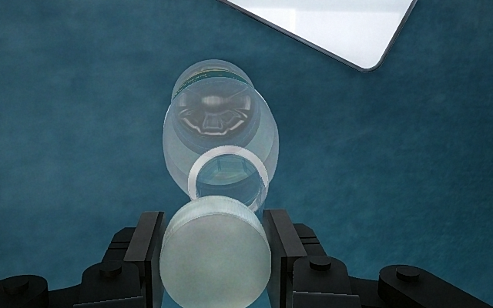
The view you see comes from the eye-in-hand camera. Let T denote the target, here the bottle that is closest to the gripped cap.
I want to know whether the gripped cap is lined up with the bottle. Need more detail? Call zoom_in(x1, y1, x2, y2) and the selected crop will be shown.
zoom_in(110, 118, 300, 308)
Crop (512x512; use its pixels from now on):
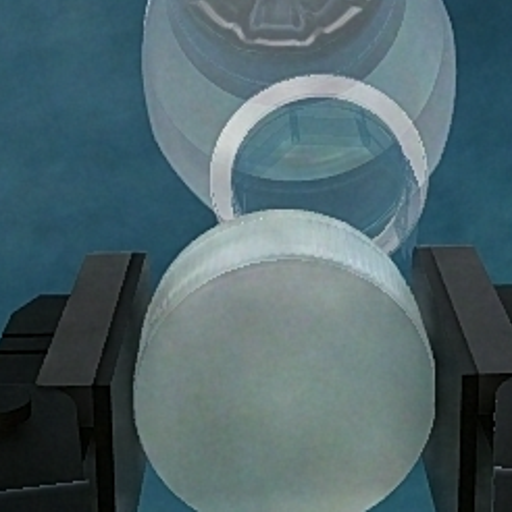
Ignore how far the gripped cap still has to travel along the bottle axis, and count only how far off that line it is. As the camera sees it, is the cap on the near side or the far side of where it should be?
the far side
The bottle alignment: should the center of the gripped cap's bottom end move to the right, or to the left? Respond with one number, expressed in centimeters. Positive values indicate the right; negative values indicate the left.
0.68
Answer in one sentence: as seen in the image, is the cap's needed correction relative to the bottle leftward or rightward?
Its needed correction is rightward.
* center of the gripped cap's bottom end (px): [282, 336]
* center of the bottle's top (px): [326, 223]
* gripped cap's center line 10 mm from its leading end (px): [284, 373]
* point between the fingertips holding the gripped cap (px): [283, 349]
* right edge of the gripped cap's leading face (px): [415, 320]
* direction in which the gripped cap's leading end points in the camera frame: [-0.09, -0.23, 0.97]
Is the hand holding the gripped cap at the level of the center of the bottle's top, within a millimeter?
no
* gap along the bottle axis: 2.40 cm
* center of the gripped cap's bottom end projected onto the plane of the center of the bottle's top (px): [277, 256]
